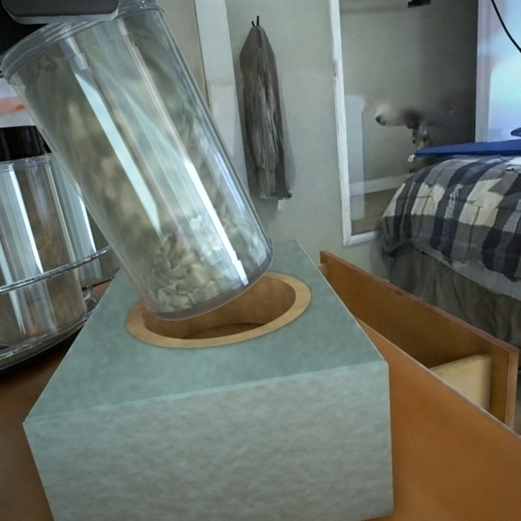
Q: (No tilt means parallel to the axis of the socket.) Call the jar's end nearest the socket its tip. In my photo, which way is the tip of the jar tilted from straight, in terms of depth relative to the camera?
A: Away from the camera

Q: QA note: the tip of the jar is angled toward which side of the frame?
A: Right

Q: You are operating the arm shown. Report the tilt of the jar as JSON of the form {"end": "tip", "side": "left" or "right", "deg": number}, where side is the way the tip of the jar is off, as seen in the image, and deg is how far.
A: {"end": "tip", "side": "right", "deg": 18}

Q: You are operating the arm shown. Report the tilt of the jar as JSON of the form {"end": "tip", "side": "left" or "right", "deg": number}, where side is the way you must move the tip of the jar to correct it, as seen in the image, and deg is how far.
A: {"end": "tip", "side": "left", "deg": 18}
